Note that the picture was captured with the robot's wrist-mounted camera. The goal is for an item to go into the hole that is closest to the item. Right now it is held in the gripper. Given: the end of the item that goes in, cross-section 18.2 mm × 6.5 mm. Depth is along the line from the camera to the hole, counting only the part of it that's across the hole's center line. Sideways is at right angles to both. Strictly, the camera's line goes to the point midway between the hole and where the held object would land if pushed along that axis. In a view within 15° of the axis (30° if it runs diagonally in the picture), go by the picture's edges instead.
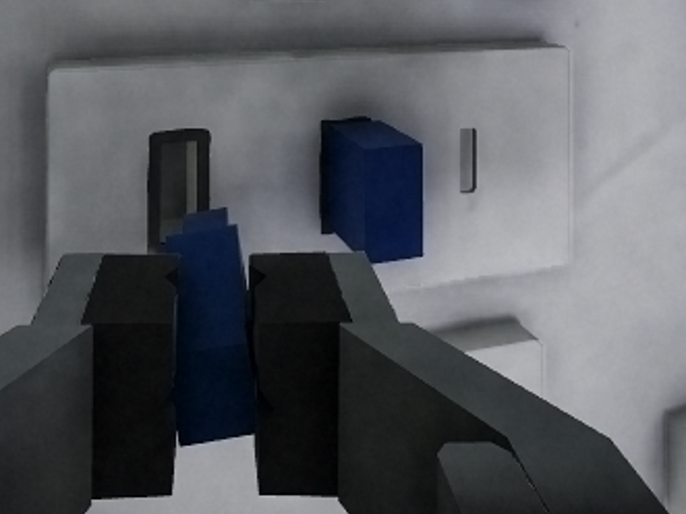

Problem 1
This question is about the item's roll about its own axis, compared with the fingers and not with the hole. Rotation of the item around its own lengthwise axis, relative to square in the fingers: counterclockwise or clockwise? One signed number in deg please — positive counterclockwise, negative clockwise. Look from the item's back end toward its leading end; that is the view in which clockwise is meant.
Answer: 10

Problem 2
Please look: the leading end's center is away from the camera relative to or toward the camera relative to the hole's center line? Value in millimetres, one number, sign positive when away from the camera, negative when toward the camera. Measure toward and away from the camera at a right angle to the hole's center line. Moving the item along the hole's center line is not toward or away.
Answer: -0.3

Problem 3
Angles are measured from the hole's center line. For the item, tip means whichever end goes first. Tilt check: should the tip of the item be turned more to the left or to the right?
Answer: left

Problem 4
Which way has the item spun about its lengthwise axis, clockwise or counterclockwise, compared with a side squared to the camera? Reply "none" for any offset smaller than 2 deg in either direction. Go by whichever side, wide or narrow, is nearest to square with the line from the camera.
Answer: counterclockwise

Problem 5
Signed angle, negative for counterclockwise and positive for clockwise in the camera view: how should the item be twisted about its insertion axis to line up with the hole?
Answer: 10°

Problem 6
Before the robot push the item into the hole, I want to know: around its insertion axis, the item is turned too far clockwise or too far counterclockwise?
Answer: Too far counterclockwise

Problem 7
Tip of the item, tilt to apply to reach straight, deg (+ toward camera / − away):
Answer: 7°

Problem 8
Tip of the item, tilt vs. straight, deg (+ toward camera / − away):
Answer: -7°
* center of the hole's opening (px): (179, 192)
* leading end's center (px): (215, 272)
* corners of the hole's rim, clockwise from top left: (160, 143), (198, 140), (197, 240), (159, 245)
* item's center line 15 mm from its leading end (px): (214, 333)
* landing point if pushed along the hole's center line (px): (176, 192)
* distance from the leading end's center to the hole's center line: 0.5 mm
